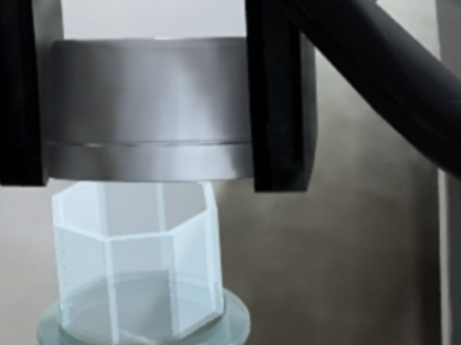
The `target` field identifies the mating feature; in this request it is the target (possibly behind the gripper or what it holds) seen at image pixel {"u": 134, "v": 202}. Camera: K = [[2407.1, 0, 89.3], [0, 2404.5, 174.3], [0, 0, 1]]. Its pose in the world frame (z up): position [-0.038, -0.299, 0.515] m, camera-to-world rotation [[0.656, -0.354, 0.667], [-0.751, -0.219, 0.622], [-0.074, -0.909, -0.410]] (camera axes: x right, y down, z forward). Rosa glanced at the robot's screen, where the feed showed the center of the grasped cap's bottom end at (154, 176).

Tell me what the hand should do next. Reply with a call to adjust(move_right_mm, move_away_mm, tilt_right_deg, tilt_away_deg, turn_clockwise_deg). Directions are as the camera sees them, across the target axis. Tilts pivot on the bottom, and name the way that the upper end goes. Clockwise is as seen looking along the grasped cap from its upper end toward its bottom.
adjust(-3.3, 3.8, -4, -21, 0)

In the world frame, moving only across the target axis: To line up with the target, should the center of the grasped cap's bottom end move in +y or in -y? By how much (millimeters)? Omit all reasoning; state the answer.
5.0 mm +y

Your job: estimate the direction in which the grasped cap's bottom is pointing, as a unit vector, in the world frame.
[-0.31, -0.19, -0.93]

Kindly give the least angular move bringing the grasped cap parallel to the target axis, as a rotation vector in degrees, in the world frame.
[11, -18, 0]

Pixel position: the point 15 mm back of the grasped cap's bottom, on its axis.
(153, 73)

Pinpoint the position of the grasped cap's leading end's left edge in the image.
(47, 176)

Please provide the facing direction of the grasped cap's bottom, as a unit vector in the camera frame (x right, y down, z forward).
[0.01, 1.00, 0.06]

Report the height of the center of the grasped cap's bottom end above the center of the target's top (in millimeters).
5.8

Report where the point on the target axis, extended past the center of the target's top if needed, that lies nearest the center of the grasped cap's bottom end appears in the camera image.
(131, 167)

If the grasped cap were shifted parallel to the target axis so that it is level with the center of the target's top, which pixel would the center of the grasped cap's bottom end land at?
(157, 212)

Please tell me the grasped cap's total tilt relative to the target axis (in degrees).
21
